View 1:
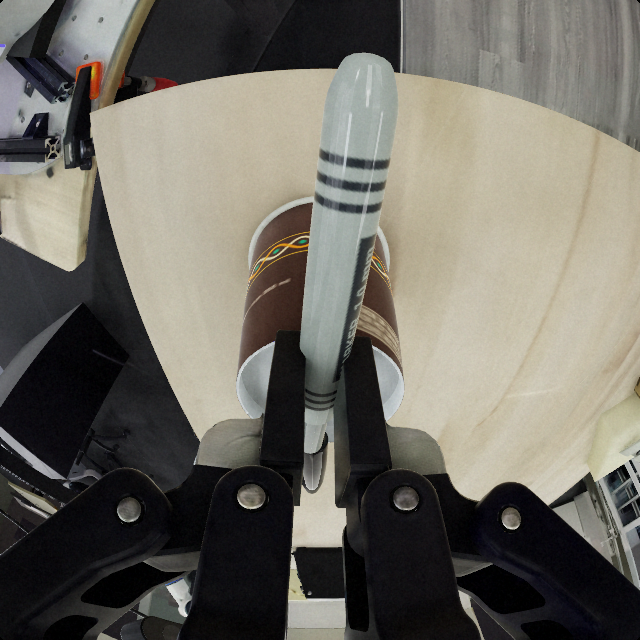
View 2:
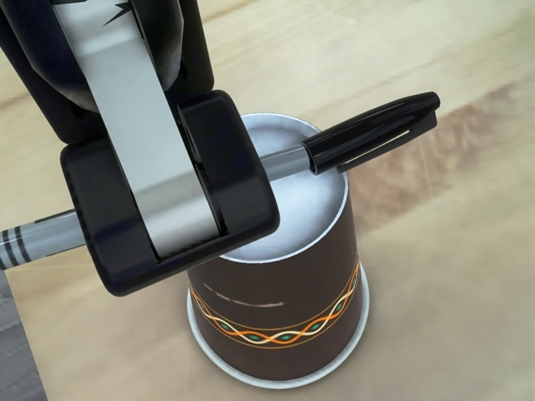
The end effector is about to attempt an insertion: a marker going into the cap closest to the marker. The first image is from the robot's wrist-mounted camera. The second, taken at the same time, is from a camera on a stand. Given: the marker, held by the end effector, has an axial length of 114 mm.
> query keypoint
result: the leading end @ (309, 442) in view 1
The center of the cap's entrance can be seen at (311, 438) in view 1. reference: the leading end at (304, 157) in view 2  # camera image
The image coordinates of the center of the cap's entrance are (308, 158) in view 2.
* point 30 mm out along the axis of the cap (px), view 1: (311, 387)
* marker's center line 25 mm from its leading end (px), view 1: (315, 410)
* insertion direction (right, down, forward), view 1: [-0.02, 0.81, 0.59]
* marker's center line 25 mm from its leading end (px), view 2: (233, 179)
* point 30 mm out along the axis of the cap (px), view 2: (228, 196)
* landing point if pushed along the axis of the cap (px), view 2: (309, 154)
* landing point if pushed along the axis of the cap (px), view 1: (309, 445)
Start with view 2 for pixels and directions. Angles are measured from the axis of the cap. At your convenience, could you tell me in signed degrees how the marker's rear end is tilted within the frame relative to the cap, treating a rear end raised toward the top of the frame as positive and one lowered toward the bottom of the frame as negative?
+7°
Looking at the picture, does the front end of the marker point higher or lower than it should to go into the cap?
lower
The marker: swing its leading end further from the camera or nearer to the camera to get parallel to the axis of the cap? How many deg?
4° nearer
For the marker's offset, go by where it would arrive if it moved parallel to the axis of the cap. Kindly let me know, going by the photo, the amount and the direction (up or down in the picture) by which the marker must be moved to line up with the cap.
Down, 1.1 mm
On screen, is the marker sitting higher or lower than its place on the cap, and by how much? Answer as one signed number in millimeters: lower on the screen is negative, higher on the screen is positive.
+1.1 mm
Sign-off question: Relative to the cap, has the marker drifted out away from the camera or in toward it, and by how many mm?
In toward the camera, 3.0 mm
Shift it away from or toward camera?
Away
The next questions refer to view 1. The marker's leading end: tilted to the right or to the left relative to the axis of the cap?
left
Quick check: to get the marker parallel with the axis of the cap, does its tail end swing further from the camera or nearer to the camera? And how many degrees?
7° further
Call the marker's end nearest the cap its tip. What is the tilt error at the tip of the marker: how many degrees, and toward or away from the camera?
7° away from the camera
